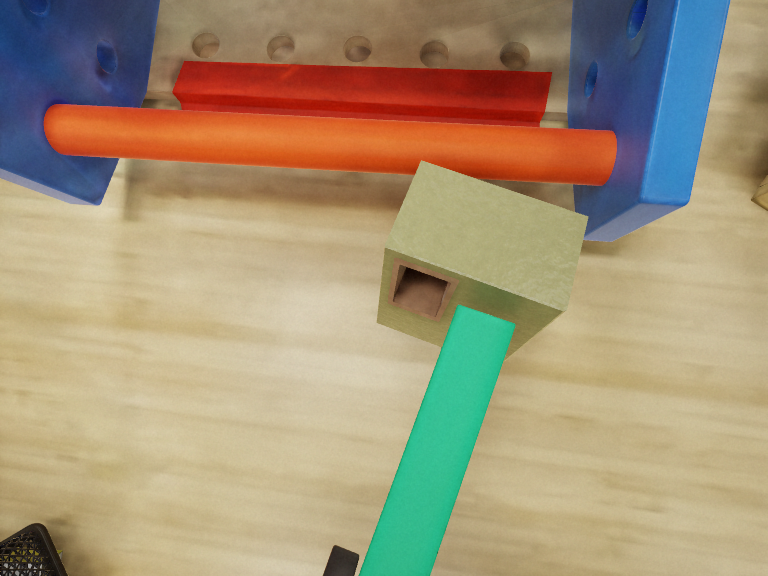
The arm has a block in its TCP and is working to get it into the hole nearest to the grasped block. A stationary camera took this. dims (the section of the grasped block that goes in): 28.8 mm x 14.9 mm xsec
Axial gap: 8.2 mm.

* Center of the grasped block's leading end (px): (485, 322)
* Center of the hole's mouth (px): (419, 293)
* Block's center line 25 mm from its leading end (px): (454, 409)
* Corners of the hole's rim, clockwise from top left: (399, 264), (451, 282), (435, 317), (392, 301)
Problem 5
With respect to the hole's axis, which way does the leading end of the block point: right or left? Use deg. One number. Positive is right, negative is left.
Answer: 1.3
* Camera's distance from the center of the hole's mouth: 14.6 cm
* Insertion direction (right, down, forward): [0.35, -0.85, 0.38]
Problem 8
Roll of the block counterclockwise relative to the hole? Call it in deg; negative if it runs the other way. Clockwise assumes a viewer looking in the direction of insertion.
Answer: 9.6
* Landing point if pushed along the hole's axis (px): (493, 296)
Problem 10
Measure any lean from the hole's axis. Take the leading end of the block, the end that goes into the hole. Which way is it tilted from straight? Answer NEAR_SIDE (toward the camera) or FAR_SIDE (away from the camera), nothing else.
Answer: NEAR_SIDE
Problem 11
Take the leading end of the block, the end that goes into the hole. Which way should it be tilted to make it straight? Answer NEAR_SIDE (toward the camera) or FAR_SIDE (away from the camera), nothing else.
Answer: FAR_SIDE
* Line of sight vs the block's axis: 81.1 degrees
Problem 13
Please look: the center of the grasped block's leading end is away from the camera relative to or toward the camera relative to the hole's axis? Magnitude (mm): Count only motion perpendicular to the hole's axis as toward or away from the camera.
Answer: 14.4 mm toward
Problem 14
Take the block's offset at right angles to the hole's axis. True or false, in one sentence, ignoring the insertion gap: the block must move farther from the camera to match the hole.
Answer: True, it must move farther from the camera.
